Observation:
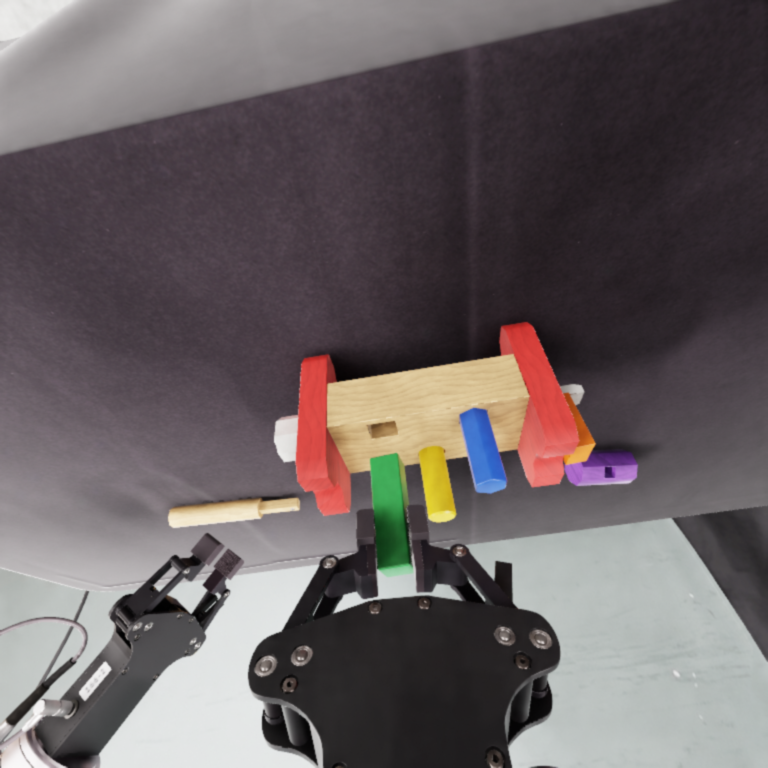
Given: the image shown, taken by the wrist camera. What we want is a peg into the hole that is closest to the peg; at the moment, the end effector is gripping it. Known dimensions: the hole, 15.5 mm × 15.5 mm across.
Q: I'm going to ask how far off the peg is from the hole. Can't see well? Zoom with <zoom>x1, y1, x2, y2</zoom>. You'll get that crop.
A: <zoom>290, 370, 480, 560</zoom>
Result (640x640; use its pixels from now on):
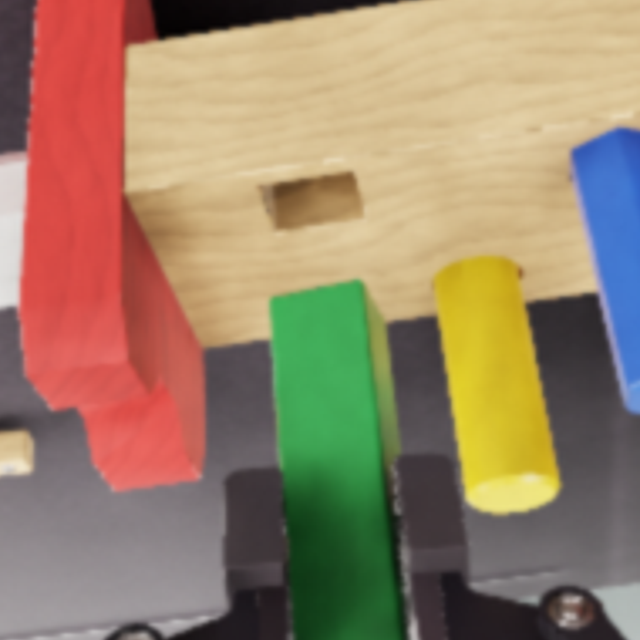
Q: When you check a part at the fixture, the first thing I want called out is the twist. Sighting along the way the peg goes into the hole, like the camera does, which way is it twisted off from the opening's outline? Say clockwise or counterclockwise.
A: counterclockwise
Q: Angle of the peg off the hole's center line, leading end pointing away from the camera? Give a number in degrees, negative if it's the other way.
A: 1
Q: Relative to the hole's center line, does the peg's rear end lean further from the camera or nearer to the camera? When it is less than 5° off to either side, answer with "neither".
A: neither
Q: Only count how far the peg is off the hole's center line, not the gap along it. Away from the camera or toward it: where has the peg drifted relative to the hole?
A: Toward it
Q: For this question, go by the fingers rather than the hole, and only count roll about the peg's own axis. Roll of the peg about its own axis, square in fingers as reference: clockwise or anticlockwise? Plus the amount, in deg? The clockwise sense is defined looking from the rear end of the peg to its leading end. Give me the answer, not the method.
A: 14° anticlockwise
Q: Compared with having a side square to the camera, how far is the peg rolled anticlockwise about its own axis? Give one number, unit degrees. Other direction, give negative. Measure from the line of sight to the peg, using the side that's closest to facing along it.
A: 13
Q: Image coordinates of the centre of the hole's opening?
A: [314, 204]
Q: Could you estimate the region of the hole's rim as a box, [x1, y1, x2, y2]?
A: [259, 171, 366, 234]
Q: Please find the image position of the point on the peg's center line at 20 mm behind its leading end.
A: [339, 429]
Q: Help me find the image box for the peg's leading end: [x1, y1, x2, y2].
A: [266, 273, 385, 336]
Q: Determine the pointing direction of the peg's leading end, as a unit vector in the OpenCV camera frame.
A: [-0.08, -0.77, 0.63]
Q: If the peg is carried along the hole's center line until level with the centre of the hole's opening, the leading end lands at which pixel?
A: [316, 196]
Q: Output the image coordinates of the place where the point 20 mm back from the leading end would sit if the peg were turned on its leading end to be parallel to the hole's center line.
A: [339, 430]
